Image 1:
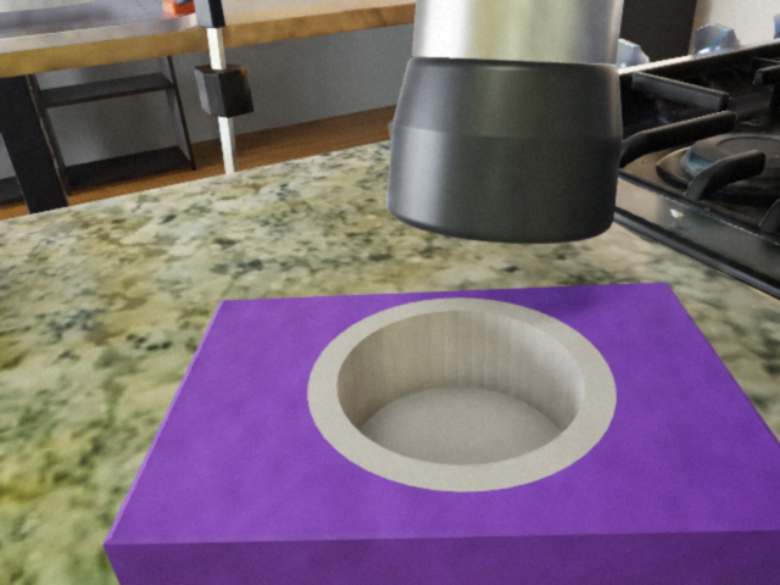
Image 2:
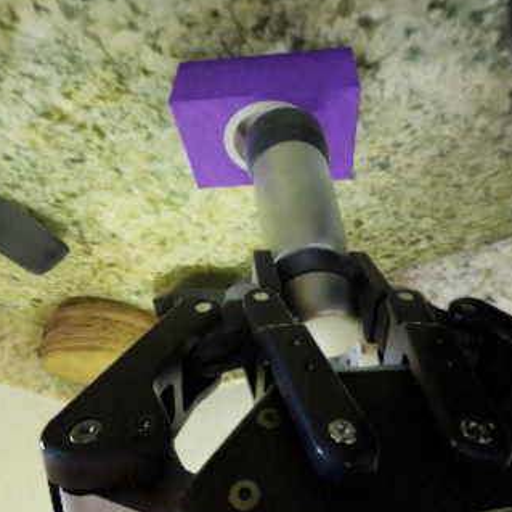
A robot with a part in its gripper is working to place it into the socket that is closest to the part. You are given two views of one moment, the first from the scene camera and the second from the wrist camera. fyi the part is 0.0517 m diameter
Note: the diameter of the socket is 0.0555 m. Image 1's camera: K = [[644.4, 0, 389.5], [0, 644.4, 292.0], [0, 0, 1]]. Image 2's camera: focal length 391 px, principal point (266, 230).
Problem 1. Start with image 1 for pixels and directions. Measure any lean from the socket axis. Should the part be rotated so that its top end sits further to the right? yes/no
no
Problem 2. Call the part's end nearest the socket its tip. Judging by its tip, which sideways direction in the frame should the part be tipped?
Right
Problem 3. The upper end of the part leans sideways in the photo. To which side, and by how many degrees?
Right, 4.4°
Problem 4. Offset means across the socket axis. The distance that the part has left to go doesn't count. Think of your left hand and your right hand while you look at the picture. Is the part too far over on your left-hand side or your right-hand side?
It's too far over on the right-hand side.
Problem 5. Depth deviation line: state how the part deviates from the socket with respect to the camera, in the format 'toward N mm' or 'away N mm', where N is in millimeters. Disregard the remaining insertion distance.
away 22.6 mm
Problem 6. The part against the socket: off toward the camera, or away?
away
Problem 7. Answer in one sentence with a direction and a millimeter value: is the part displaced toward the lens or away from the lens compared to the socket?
It is displaced 22.6 mm away from the lens.
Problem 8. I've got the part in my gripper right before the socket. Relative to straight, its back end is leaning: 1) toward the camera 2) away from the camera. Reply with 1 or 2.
2
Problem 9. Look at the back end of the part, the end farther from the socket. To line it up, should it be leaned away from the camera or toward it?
Toward it
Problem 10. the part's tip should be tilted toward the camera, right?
no
